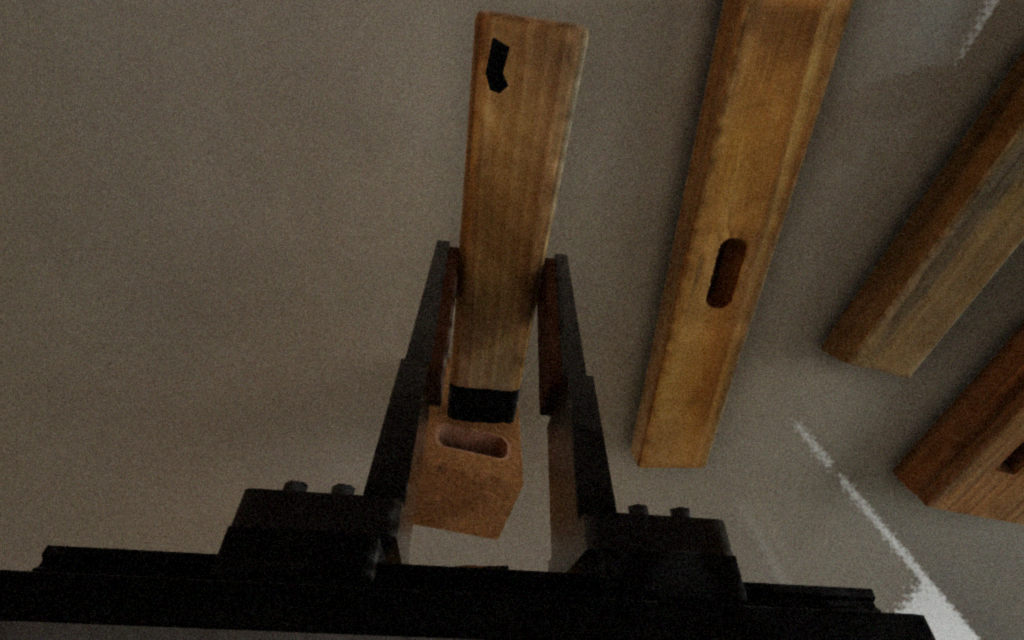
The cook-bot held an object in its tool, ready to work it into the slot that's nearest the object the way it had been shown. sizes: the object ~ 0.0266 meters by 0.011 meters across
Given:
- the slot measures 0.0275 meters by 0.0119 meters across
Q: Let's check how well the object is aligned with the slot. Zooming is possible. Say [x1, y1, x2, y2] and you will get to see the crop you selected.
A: [330, 190, 690, 550]
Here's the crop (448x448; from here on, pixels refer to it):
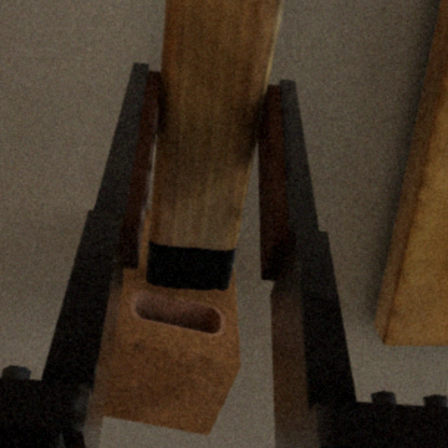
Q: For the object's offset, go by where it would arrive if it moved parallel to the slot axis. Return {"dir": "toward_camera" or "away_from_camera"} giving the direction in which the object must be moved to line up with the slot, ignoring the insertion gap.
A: {"dir": "toward_camera"}
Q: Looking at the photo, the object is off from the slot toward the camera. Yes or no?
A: No
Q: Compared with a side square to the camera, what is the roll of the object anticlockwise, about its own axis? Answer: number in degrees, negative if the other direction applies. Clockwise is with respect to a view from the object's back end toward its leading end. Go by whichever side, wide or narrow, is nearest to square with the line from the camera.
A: +3.6
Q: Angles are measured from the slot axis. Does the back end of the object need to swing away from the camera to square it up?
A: Yes
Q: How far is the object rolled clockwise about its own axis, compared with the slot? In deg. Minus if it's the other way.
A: -1.2
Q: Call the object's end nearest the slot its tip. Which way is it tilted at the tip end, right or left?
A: right
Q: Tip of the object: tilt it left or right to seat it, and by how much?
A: Left by 8.8°
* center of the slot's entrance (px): (178, 312)
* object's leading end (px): (188, 278)
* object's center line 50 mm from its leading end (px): (204, 151)
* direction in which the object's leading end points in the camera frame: [-0.13, 0.80, 0.59]
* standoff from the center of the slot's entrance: 9 mm
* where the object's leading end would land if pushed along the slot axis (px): (180, 299)
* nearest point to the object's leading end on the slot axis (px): (186, 291)
